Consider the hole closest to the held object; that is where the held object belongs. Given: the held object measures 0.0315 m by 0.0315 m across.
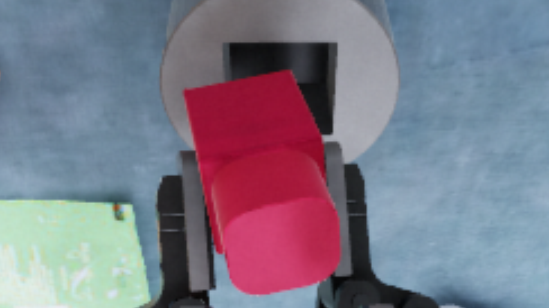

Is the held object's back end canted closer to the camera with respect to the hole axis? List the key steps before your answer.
Leading end at (244, 126)
50 mm back along its center line: (277, 229)
If it were straight, that would be at (239, 246)
The difference has a component of 14.2 px closer to the camera
At about 2.86 px/mm, that's 14.2 / 2.86 = 5.0 mm
Its back end leans asin(5.0 / 50) = 6° that way, so its leading end points farther from the camera
Final answer: Yes
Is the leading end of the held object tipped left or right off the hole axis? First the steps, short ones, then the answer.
Leading end at (244, 126)
50 mm back along its center line: (277, 229)
If it were straight, that would be at (239, 246)
The difference has a component of 37.7 px right
At about 4.04 px/mm, that's 37.7 / 4.04 = 9.3 mm
Its back end leans asin(9.3 / 50) = 11° that way, so its leading end points left
Final answer: Left
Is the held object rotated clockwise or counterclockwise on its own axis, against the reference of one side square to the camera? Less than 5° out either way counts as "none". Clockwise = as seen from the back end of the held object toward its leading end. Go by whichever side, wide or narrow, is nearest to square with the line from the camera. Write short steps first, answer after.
Across its leading end, its midline runs from (191, 136) to (295, 116)
Square to the camera, that would run from (193, 142) to (294, 110)
So it's rolled about 9° clockwise
Final answer: Clockwise
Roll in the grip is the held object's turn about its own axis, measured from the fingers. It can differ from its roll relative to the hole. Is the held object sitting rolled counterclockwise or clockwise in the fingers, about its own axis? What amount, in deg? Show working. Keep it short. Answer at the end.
Across its leading end, its midline runs from (191, 136) to (295, 116)
Square in the fingers, that would run from (190, 128) to (295, 123)
So it's rolled about 9° counterclockwise
Final answer: Counterclockwise, 9°
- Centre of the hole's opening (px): (280, 91)
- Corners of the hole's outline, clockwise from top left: (221, 42), (338, 41), (332, 135), (228, 136)
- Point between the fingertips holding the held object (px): (257, 172)
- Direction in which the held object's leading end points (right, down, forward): [-0.21, -0.63, 0.74]
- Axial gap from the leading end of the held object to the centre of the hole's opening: 18.7 mm
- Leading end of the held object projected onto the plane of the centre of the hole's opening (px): (245, 90)
